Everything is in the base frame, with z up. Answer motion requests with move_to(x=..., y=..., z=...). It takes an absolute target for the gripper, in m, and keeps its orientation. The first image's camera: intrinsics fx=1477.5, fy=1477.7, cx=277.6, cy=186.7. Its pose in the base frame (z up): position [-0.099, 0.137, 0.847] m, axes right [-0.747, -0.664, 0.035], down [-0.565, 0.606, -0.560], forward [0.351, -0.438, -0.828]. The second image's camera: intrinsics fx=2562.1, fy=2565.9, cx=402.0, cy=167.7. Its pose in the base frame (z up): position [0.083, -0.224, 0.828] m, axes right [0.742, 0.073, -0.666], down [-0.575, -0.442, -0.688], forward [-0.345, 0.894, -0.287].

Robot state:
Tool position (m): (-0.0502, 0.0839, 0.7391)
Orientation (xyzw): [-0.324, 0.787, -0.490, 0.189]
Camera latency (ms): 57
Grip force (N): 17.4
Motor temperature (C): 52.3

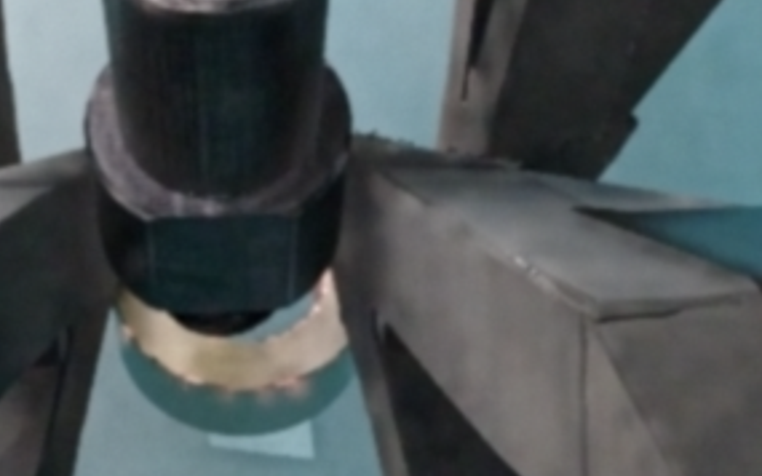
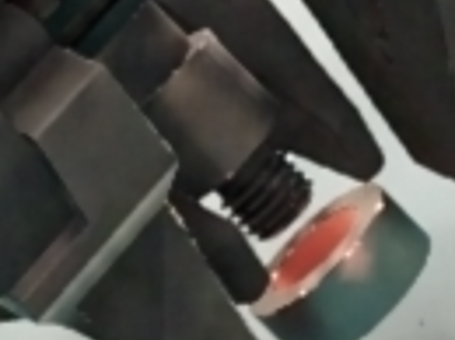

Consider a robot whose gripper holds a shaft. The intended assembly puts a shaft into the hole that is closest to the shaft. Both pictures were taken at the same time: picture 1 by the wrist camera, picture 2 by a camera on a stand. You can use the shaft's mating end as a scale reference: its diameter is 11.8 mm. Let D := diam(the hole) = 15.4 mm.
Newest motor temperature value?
52.3 C
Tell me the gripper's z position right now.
0.7391 m
